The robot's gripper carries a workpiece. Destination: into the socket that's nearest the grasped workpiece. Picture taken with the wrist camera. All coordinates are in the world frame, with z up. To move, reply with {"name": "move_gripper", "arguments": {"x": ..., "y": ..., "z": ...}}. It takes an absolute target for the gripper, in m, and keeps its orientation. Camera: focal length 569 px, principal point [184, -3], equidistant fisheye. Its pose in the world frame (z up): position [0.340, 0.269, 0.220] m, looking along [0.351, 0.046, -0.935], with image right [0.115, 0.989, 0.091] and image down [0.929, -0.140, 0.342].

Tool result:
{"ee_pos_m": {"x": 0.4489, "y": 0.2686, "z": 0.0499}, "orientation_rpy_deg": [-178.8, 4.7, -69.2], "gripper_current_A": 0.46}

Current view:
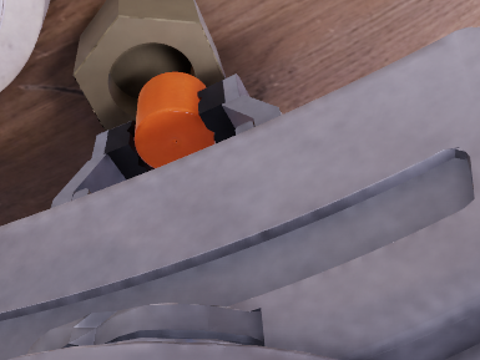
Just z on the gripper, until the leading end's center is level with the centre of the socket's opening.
{"name": "move_gripper", "arguments": {"x": 0.4489, "y": 0.2686, "z": 0.0431}}
